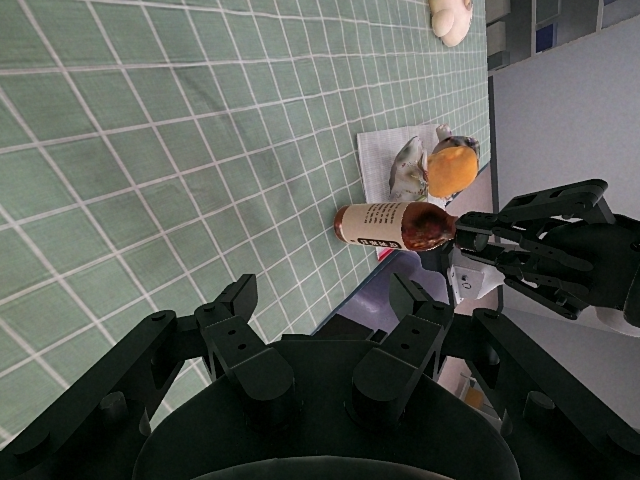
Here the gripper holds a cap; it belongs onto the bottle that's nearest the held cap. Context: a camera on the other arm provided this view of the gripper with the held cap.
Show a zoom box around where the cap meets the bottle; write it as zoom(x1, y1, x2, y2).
zoom(410, 170, 510, 270)
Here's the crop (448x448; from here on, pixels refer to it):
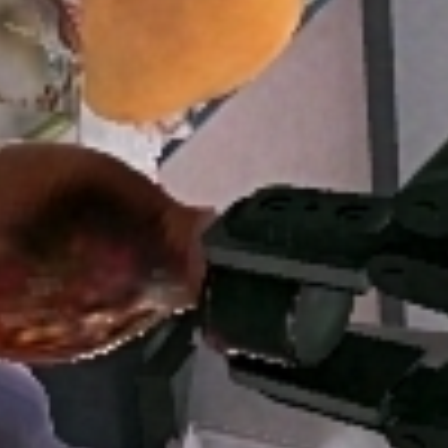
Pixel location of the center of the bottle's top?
(207, 258)
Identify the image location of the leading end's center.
(236, 291)
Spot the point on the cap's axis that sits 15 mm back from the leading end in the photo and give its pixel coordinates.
(298, 303)
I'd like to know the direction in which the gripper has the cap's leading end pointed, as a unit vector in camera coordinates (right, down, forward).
[-0.48, -0.21, 0.85]
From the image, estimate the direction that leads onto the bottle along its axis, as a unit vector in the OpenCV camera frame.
[-0.65, -0.08, 0.76]
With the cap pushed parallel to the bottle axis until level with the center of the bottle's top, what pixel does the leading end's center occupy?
(216, 290)
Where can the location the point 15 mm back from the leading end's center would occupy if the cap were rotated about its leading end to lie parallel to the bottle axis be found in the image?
(304, 295)
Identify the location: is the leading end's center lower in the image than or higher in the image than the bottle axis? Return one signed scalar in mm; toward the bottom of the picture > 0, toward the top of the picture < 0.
+8.0
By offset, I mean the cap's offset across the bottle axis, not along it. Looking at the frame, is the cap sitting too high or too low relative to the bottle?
Too low
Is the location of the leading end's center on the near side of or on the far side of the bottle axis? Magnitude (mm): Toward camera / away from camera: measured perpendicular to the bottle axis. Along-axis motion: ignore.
Can't tell exactly from this view: somewhere between 2.0 mm to the far side and 16.0 mm to the far side. I'd look again from closer, or from another side.
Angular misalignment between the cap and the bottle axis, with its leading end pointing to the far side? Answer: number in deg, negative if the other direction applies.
+11
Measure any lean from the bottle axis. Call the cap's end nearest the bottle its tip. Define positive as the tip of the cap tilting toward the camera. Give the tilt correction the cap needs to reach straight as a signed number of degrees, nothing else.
11
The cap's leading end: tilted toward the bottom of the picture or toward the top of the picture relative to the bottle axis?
Up
